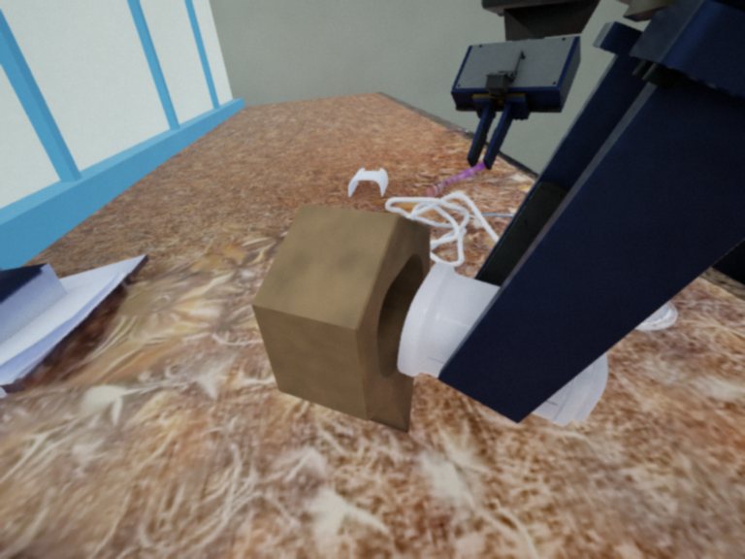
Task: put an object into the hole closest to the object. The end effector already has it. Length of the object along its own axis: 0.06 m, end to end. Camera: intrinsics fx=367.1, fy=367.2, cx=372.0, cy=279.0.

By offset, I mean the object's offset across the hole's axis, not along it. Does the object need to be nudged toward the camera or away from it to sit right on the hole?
Toward it
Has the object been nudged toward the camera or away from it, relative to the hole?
Away from it
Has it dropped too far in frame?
No
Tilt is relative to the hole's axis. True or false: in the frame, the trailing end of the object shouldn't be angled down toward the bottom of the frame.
True
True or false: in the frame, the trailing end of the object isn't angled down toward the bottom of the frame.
False
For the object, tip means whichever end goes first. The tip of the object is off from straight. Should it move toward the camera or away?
away
